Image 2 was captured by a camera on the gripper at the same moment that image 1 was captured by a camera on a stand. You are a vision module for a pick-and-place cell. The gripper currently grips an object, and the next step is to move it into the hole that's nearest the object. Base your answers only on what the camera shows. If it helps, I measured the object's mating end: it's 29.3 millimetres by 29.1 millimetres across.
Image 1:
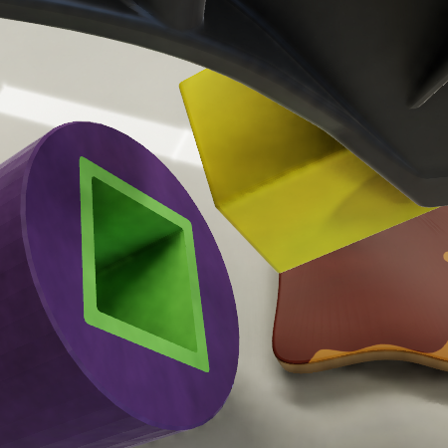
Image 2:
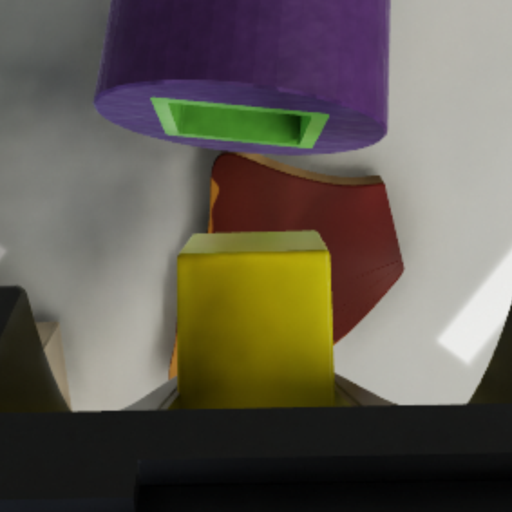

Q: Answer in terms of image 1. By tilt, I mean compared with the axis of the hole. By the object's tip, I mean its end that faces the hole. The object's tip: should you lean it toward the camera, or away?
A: away
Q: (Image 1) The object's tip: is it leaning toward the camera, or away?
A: toward
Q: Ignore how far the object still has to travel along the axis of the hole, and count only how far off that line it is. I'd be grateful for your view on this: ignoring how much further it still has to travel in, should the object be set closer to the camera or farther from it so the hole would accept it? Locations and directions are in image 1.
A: farther
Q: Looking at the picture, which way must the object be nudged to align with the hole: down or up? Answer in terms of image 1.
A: Down
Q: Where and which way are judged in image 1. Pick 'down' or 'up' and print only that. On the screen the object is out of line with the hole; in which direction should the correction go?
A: down
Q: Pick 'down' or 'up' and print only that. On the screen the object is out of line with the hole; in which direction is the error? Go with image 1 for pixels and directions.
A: up
